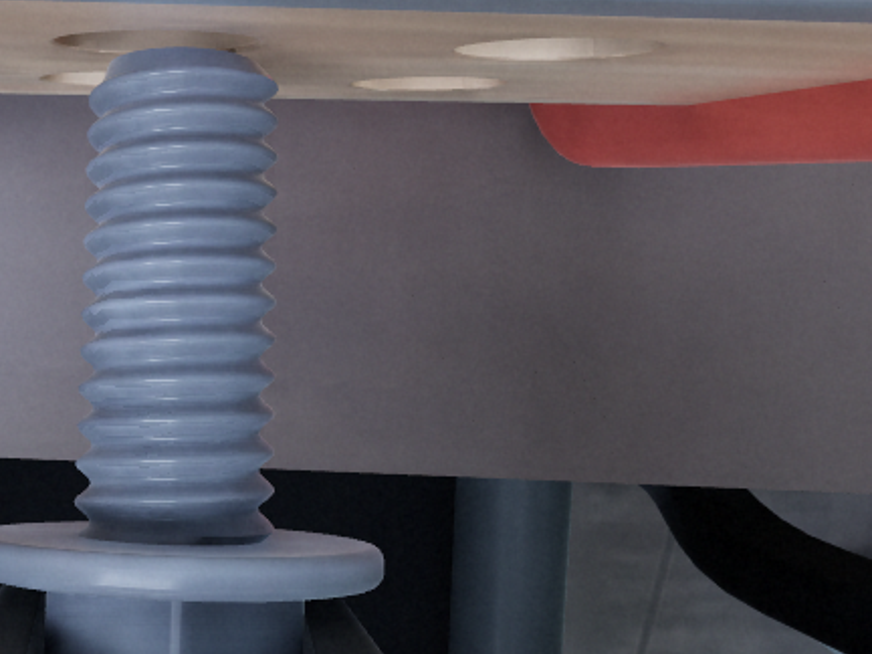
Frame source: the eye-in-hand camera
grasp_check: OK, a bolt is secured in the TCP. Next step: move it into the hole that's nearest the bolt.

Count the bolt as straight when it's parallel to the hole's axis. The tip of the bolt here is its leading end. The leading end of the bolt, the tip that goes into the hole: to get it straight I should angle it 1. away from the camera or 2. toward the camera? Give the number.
2
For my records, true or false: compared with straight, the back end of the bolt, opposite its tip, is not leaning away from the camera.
True
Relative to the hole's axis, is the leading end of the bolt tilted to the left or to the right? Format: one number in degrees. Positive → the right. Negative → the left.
+1
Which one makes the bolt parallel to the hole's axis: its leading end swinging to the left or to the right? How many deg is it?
left, 1°
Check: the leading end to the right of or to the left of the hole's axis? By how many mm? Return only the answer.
right, 3 mm
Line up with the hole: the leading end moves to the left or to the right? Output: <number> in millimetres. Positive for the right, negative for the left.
-3
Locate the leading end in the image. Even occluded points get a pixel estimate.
[189, 68]
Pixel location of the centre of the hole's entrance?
[156, 42]
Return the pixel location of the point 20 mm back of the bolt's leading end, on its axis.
[183, 305]
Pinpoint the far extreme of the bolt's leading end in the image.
[188, 90]
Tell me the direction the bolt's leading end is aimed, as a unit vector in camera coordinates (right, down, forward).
[0.03, -0.99, 0.15]
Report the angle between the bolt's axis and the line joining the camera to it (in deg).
74°
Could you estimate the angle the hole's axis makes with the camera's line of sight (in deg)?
83°
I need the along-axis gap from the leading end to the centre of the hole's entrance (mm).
2 mm
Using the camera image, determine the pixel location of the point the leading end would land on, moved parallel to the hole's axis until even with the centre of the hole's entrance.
[189, 42]
